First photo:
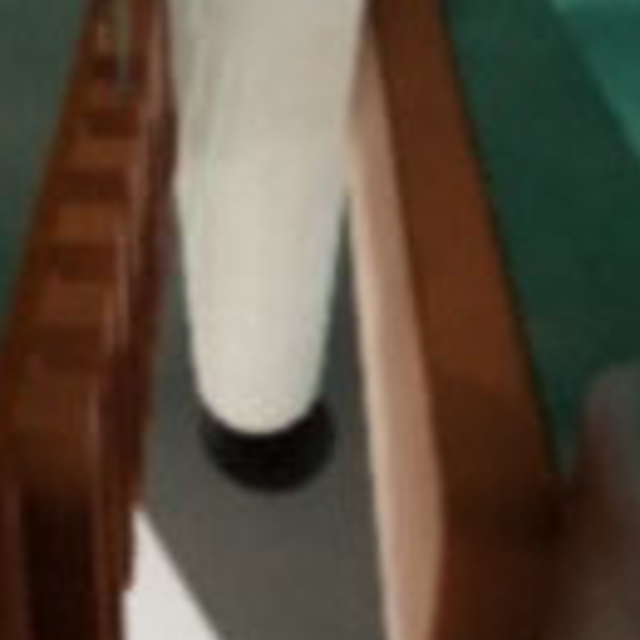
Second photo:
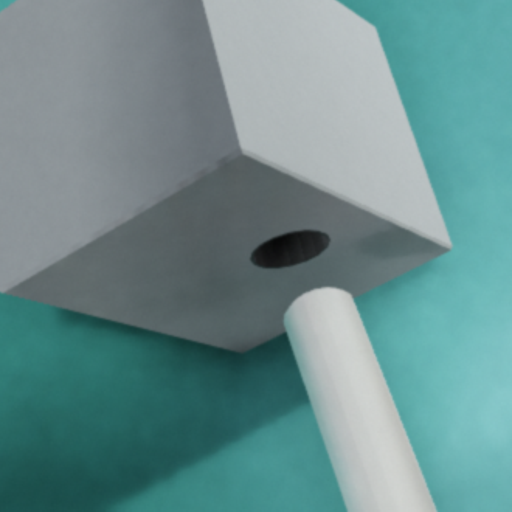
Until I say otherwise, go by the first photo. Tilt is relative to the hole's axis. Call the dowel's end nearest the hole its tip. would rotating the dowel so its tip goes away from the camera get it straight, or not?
no

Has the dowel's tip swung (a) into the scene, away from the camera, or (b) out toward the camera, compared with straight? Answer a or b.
a

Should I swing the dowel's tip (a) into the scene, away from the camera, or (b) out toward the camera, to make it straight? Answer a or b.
b

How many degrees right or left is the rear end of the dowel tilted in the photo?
2° left.

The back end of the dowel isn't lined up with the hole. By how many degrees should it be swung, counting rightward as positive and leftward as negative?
+2°

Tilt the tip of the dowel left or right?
Left

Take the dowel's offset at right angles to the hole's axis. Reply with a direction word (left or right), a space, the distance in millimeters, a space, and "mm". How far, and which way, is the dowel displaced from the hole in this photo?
left 1.6 mm

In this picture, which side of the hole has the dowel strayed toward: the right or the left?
It has strayed toward the left.

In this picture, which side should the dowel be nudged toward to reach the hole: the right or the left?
It should be nudged toward the right.
